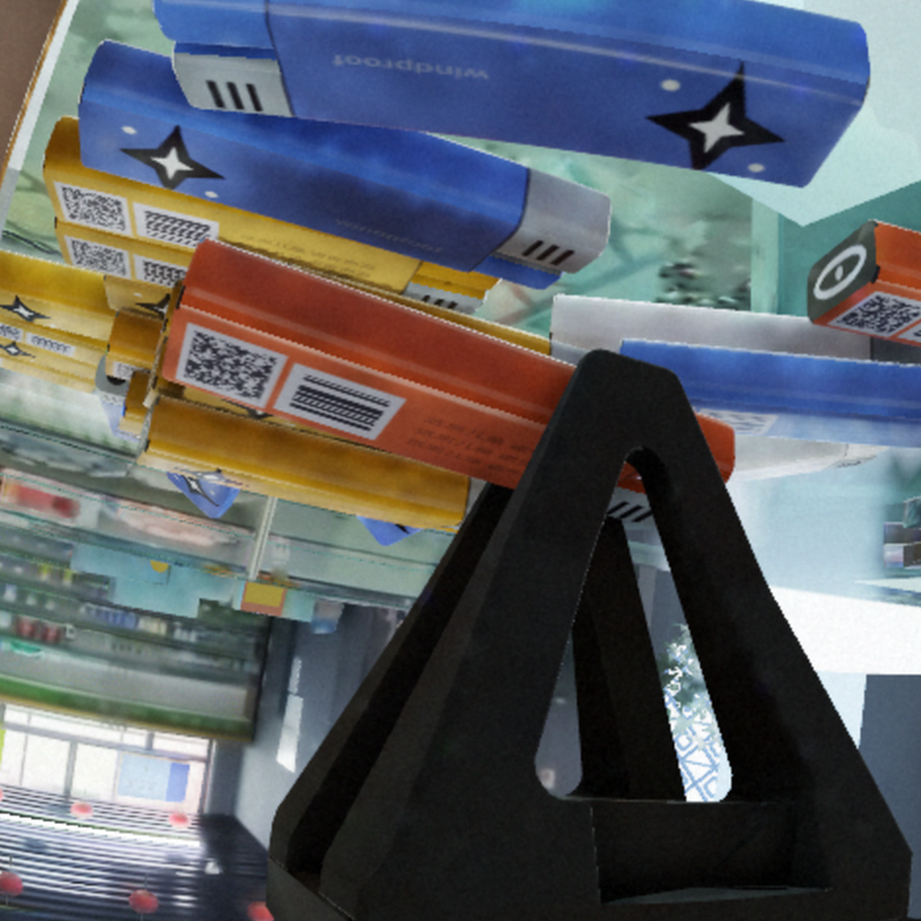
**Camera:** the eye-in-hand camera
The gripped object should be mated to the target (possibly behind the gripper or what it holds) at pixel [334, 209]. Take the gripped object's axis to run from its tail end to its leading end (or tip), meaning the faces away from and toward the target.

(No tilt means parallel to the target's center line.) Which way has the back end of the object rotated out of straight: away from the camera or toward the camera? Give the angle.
Toward the camera, 13.8°

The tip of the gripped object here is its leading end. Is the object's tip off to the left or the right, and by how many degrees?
The right, 2.1°

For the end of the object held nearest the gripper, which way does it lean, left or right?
left

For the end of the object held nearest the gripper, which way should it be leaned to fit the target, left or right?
right

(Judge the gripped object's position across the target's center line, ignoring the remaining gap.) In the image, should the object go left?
Yes

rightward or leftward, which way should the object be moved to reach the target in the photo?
leftward

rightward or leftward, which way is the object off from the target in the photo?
rightward
